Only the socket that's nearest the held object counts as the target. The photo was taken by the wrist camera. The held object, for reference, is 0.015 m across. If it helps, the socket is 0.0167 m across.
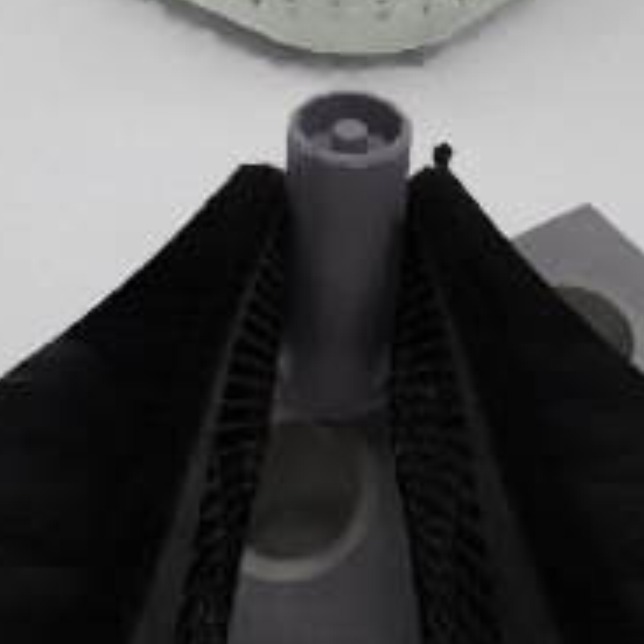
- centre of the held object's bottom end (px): [334, 366]
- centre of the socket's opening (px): [291, 485]
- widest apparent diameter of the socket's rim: 147 px
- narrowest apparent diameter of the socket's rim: 134 px
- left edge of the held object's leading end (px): [272, 371]
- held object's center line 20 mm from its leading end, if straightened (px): [325, 252]
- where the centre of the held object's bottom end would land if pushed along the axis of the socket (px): [337, 411]
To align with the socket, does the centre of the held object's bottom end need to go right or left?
left
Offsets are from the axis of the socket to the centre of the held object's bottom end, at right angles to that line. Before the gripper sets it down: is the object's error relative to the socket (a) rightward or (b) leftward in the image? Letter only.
a
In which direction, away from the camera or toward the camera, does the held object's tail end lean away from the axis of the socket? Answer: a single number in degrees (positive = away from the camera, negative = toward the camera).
3
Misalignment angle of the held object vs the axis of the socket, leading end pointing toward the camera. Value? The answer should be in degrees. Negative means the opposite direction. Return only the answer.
3
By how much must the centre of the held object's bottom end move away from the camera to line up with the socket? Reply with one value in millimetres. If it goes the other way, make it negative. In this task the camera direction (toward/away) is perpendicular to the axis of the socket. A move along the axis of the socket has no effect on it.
-8.5
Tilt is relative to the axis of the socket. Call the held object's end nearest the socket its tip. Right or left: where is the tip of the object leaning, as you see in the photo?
left
